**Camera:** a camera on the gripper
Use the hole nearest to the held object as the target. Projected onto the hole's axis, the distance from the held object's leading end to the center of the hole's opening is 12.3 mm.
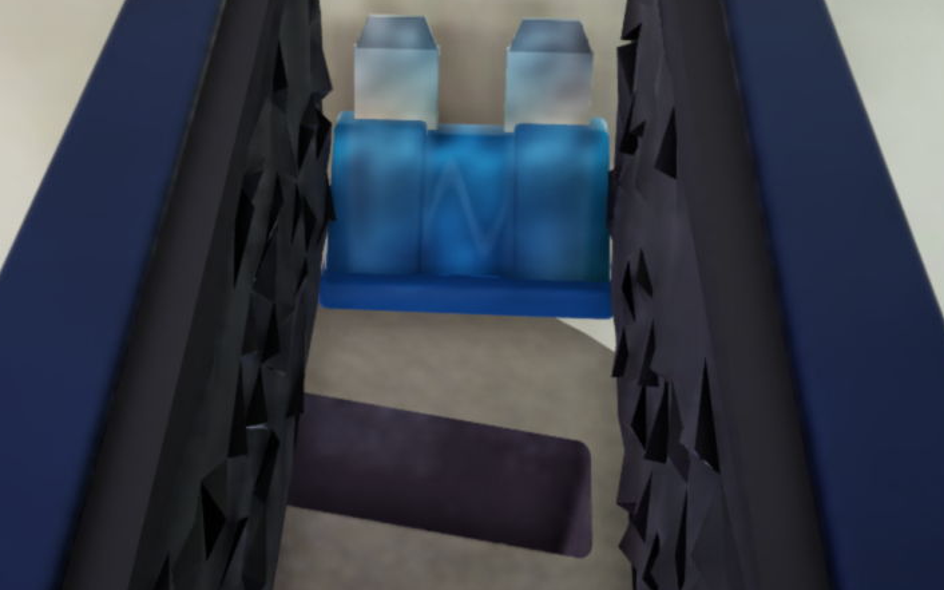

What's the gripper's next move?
Tilt the held object's rear end 8° right and 8° to the near side, pivoting on its leading end. Move the held object 3.6 mm to the near side. Then push it straight in.

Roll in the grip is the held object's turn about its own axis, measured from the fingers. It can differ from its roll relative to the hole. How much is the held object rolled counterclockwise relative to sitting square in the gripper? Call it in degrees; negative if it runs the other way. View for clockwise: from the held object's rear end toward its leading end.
0
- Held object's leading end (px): (465, 296)
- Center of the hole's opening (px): (411, 466)
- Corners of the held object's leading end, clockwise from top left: (326, 272), (609, 283), (615, 322), (317, 310)
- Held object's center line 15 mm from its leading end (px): (472, 78)
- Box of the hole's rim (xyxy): [215, 382, 592, 560]
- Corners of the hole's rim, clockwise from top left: (250, 382), (590, 442), (592, 560), (215, 492)
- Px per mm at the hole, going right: 14.7
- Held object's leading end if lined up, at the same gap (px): (437, 325)
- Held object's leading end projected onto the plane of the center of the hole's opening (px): (438, 435)
